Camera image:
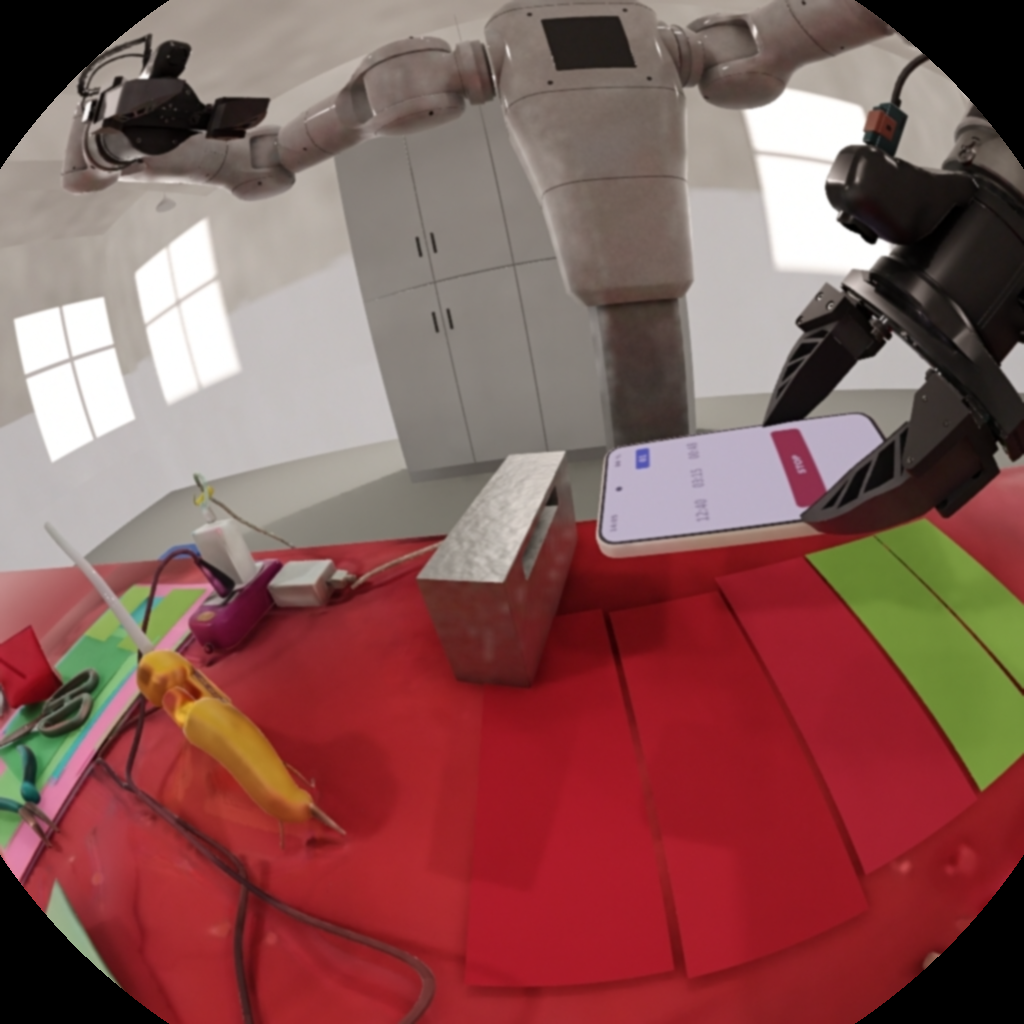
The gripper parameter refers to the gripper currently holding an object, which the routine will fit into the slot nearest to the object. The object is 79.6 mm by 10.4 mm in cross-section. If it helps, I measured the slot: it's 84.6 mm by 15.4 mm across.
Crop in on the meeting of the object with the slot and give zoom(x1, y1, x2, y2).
zoom(380, 310, 890, 820)
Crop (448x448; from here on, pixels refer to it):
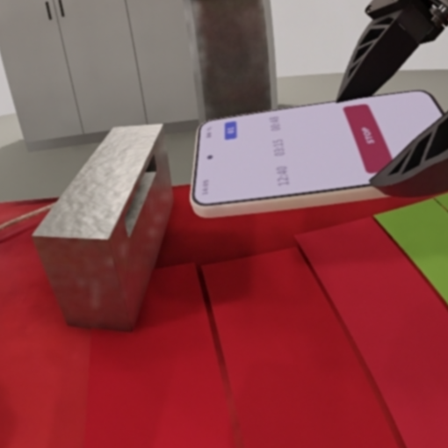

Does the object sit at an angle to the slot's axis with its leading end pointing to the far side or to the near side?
Far side

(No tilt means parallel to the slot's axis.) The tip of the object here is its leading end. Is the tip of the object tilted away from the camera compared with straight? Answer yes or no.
yes

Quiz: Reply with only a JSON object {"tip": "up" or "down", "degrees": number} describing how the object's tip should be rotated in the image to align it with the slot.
{"tip": "up", "degrees": 5.6}

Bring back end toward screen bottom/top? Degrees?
Toward screen bottom, 5.6°

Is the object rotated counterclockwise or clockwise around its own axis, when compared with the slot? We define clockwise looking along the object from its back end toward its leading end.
Counterclockwise

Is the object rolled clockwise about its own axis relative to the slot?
No

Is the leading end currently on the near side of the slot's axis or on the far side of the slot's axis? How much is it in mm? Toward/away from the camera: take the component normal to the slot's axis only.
Hard to tell from this view: somewhere between 13 mm to the near side and 2 mm to the near side. A closer look or another angle would help.
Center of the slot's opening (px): [143, 190]
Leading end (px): [194, 165]
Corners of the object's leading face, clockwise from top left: [196, 125], [200, 136], [192, 213], [188, 202]
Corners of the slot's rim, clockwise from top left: [154, 152], [156, 170], [128, 239], [123, 218]
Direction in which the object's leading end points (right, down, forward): [-0.90, 0.12, 0.42]
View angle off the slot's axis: 74.4 degrees
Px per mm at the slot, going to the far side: 0.4
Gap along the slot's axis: 36 mm
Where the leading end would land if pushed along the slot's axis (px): [139, 167]
